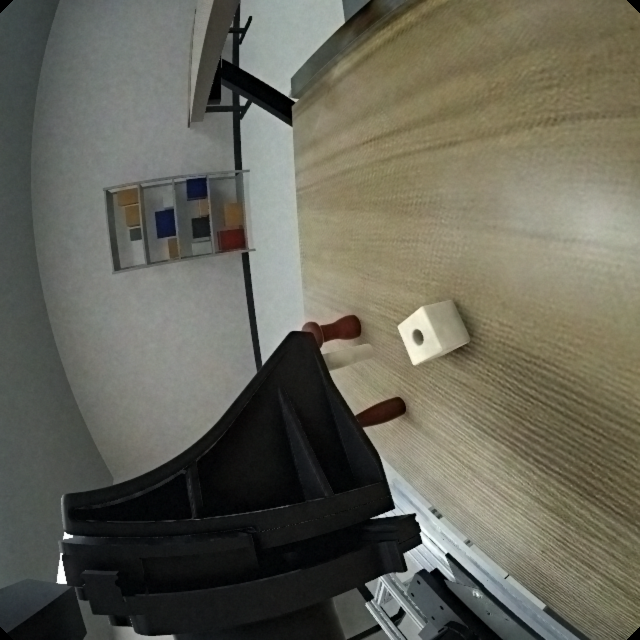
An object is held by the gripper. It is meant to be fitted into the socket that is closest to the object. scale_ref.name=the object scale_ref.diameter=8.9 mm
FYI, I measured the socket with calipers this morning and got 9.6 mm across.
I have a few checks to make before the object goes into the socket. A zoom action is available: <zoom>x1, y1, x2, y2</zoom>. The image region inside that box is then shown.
<zoom>300, 290, 440, 430</zoom>
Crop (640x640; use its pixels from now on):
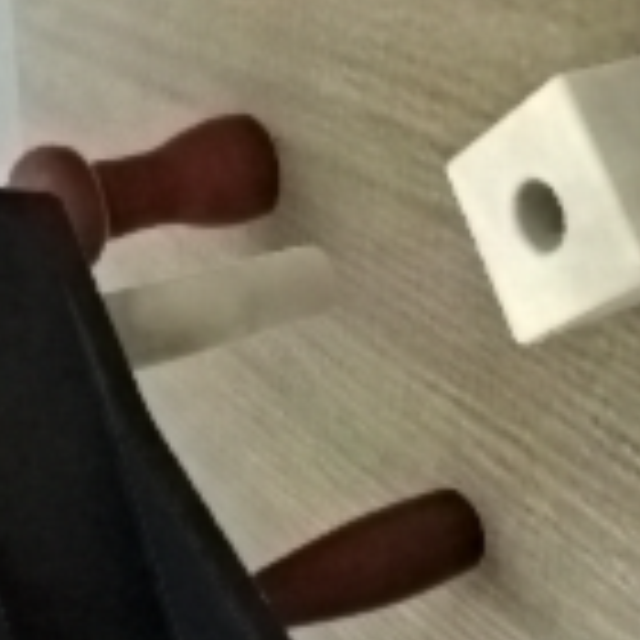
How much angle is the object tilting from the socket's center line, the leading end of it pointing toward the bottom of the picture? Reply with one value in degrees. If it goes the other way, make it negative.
0
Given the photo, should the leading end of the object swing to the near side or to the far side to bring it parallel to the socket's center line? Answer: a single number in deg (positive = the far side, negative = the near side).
-14
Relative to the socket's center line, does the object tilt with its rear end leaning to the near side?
Yes
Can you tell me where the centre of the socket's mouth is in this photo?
(536, 217)
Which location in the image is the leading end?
(312, 281)
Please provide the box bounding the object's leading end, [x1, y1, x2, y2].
[286, 244, 339, 317]
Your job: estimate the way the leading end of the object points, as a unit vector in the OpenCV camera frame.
[0.79, -0.12, 0.60]
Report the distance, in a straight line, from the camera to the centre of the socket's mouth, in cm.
18.8 cm
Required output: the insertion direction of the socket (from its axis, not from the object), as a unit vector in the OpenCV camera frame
[0.90, -0.18, 0.39]
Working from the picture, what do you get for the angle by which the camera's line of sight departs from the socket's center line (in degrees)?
50°
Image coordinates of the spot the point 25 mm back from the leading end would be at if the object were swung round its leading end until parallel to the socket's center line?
(125, 332)
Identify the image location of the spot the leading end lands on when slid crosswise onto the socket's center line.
(313, 282)
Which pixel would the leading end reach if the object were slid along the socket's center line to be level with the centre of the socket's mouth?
(535, 217)
